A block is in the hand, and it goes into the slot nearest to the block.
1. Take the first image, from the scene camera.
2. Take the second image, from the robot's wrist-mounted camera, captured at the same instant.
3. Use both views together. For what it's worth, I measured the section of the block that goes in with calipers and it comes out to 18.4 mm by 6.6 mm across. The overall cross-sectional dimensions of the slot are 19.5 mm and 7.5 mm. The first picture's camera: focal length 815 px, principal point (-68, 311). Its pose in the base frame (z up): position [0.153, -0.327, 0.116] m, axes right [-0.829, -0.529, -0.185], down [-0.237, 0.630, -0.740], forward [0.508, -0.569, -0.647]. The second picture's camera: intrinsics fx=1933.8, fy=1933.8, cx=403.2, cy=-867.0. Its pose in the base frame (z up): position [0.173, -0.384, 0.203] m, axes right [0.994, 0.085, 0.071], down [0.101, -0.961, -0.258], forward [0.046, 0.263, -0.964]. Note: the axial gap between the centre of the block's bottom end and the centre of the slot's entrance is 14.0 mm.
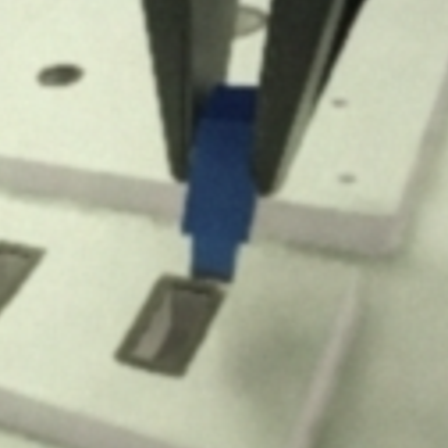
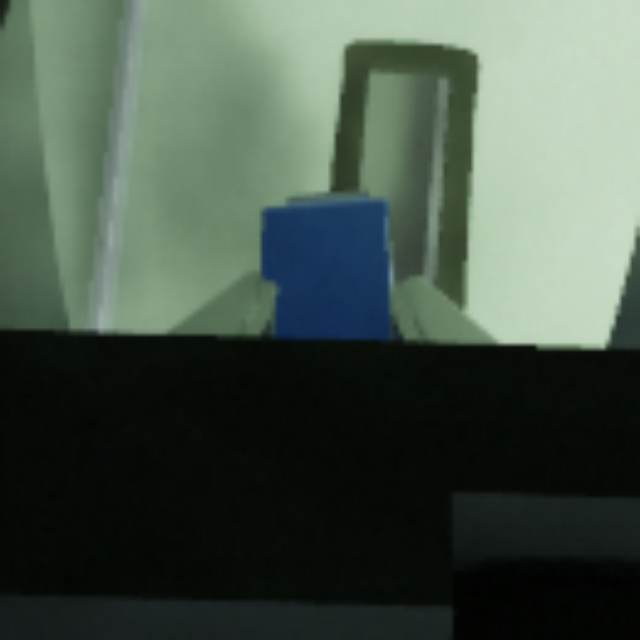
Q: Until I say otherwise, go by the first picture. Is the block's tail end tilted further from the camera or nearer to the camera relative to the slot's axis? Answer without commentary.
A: Nearer
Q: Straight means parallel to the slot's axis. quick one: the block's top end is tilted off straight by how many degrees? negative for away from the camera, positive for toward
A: +2°
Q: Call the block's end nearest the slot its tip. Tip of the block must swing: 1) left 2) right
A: 2
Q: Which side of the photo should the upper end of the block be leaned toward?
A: The left.
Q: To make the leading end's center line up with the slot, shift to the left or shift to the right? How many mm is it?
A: Left, 7 mm
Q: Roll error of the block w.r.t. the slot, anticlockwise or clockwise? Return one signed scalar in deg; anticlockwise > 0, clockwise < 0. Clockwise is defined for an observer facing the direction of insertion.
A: 9
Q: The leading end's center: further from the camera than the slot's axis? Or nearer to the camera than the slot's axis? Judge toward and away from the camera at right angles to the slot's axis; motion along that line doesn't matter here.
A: Further
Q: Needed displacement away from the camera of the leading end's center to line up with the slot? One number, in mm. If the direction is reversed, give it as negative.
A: -4
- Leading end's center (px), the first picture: (220, 243)
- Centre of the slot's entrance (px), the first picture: (171, 322)
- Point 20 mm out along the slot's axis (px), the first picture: (172, 229)
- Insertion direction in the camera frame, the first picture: [0.18, 0.74, 0.65]
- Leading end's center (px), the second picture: (335, 320)
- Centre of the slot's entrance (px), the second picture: (401, 193)
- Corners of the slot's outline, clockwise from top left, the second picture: (368, 70), (451, 76), (434, 320), (348, 314)
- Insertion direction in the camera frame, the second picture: [-0.07, 0.26, 0.96]
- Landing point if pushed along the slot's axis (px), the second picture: (329, 266)
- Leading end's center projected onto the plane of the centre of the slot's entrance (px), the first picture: (216, 308)
